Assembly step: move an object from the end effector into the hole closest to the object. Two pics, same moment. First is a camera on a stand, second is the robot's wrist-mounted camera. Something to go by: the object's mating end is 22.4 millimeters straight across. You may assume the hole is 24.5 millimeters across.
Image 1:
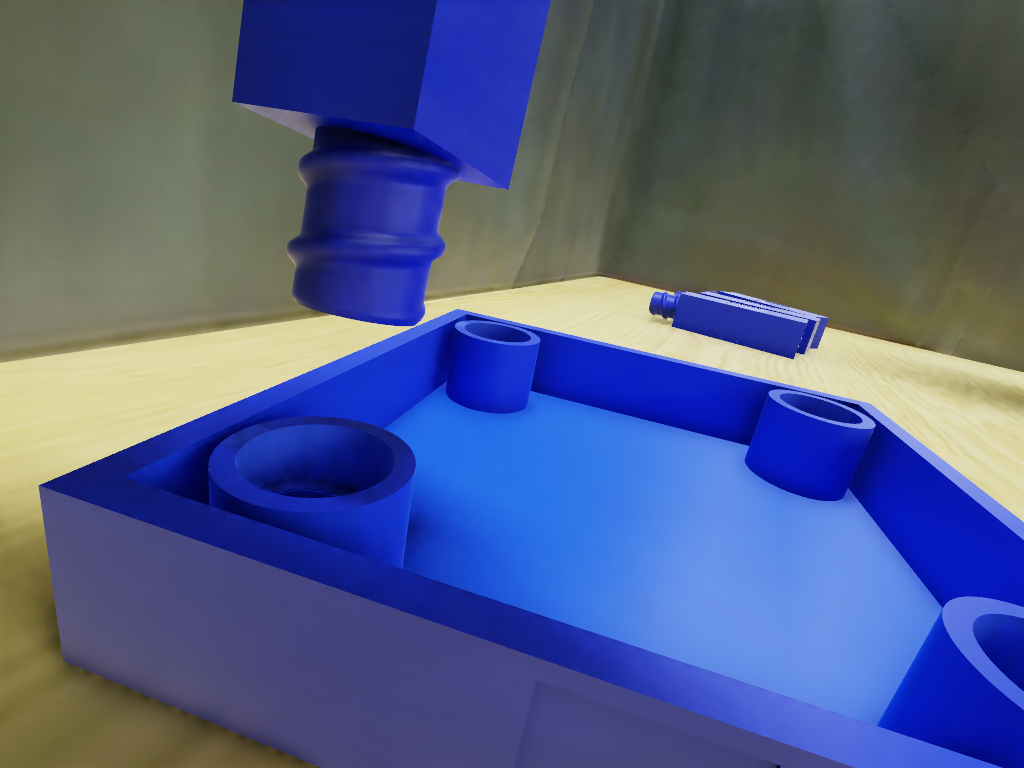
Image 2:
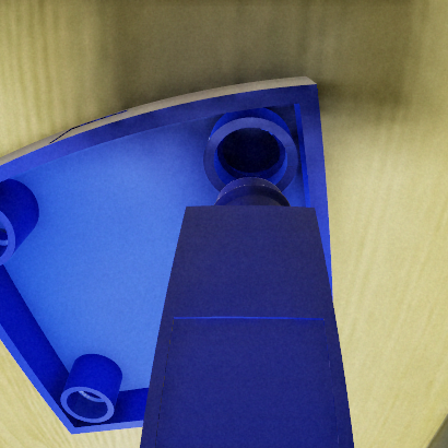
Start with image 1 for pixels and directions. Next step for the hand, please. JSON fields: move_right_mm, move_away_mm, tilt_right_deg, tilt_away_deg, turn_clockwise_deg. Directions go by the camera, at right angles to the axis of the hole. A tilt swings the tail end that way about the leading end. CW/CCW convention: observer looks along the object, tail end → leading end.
{"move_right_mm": -4.5, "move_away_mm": -5.4, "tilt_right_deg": -5, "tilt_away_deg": -6, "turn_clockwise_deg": 0}
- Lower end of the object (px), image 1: [358, 311]
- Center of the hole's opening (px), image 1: [319, 456]
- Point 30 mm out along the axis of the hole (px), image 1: [330, 275]
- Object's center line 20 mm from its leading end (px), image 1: [380, 184]
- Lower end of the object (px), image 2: [250, 205]
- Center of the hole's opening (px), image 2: [250, 161]
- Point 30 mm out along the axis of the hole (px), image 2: [250, 191]
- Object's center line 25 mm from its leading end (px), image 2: [249, 255]
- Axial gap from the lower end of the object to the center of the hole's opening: 24 mm
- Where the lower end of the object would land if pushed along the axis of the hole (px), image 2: [250, 179]
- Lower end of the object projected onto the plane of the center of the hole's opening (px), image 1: [348, 442]
